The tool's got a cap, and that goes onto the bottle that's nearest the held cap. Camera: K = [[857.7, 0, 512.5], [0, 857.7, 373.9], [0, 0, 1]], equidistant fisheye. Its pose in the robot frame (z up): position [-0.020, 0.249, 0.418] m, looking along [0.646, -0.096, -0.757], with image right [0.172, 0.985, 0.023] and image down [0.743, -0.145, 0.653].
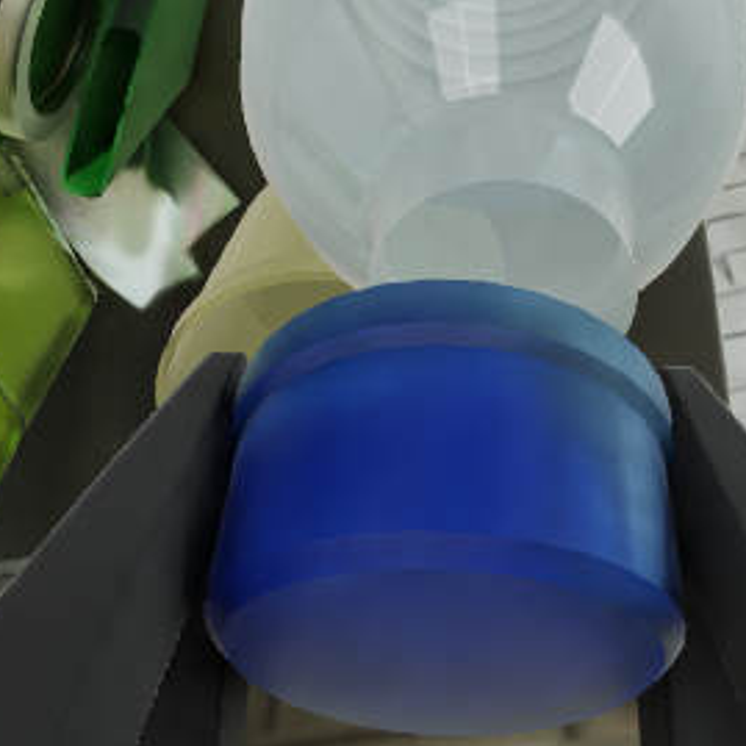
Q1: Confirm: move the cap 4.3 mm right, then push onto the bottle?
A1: Not yet. Swing the cap's back end 8° closer to the camera, pivoting on its leading end. Then make that move, and slide it straight on.
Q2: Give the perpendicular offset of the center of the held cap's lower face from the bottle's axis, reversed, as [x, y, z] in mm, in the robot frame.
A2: [-0.6, 4.5, 0.0]
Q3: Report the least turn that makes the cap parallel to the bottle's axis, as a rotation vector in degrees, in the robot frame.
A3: [-2, -8, 0]
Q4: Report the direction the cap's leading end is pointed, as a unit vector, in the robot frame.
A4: [-0.13, 0.04, -0.99]
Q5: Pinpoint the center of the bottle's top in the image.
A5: (502, 300)
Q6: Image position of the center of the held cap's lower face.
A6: (452, 440)
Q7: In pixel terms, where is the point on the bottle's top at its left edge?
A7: (365, 299)
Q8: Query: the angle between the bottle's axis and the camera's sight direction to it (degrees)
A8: 36°
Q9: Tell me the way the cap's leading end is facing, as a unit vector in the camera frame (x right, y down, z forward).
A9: [-0.01, -0.75, 0.66]
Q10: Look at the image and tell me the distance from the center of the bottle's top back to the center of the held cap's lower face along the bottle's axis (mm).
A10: 17.4 mm
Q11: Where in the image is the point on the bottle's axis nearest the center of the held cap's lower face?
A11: (505, 427)
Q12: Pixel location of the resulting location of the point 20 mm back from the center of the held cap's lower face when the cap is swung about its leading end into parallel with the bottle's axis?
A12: (445, 654)
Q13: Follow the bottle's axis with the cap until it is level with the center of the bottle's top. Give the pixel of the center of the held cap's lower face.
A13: (457, 312)
